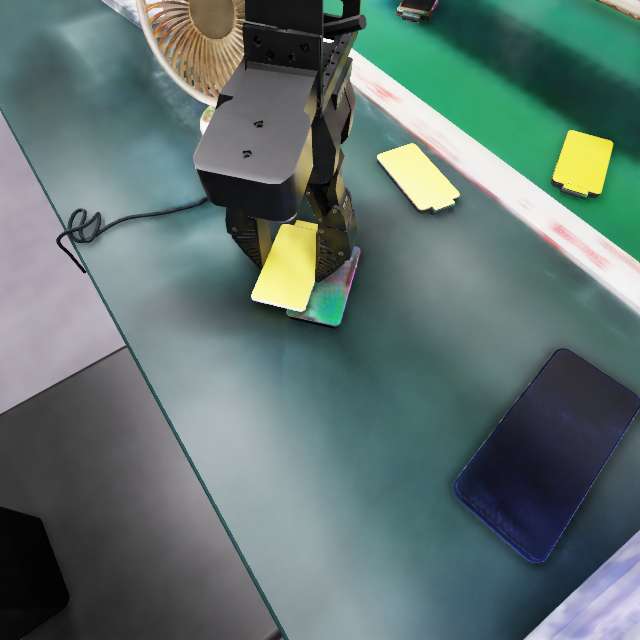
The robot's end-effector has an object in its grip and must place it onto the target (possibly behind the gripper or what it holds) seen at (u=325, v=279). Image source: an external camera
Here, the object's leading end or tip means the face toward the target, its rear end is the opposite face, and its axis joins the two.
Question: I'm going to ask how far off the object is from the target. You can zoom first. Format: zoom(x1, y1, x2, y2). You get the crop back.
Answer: zoom(160, 150, 370, 360)
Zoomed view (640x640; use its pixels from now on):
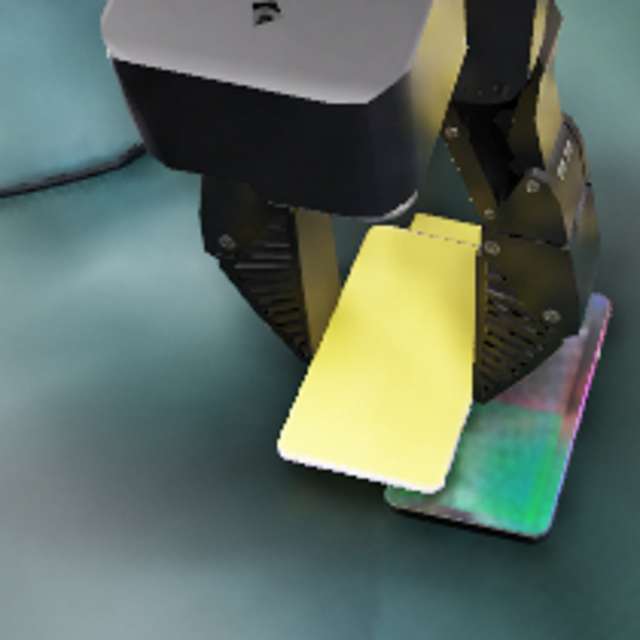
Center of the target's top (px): (503, 393)
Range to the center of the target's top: 43.1 cm
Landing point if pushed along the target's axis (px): (404, 363)
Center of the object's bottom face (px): (403, 352)
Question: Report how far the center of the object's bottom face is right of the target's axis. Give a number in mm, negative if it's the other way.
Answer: -30.1
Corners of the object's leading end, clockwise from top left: (371, 224), (521, 257), (440, 496), (273, 456)
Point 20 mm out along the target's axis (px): (503, 353)
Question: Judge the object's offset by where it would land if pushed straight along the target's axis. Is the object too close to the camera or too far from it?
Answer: Too far
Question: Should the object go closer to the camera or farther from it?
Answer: Closer
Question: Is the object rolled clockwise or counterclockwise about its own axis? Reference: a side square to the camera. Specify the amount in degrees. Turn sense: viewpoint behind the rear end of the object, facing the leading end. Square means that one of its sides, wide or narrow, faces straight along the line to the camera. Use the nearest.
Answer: Clockwise, 19°
